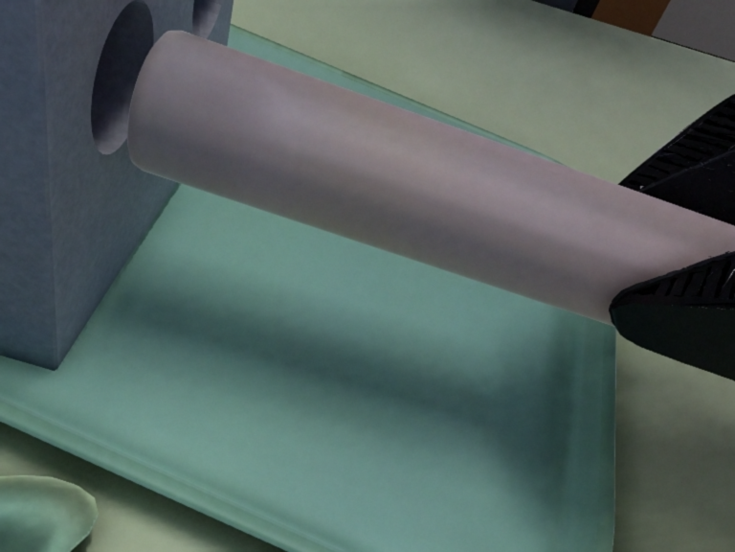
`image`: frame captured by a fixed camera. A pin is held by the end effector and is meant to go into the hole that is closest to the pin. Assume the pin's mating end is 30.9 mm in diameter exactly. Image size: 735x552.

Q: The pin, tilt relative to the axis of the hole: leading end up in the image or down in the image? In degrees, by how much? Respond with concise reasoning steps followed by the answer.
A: Leading end at (150, 98)
50 mm back along its center line: (371, 173)
If it were straight, that would be at (372, 169)
The difference has a component of 4.0 px down in the image
At about 4.6 px/mm, that's 4.0 / 4.6 = 0.9 mm
Its tail end leans asin(0.9 / 50) = 1° that way, so its leading end points up in the image
=> Up, 1°
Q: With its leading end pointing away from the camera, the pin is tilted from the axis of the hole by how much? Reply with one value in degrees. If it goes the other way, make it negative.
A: -1
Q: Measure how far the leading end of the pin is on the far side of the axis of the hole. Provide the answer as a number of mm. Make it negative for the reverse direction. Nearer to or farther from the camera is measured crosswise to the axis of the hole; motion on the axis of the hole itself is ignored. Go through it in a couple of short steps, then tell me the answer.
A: Leading end at (150, 98), hole at (124, 79)
Gap along the axis ≈ 7.5 mm
Pushed straight in, it lands at (116, 87)
Its miss has a component of 6.4 px closer to the camera
Scale that way ≈ 1.61 px/mm
Offset = 6.4 / 1.61 = 4.0 mm
=> -4.0
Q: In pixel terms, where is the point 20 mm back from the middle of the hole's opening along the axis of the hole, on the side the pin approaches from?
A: (213, 108)
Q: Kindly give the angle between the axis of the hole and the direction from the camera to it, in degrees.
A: 72°
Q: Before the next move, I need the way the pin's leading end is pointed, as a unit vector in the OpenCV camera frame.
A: [-0.95, -0.31, -0.09]
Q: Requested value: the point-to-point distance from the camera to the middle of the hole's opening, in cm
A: 16.5 cm
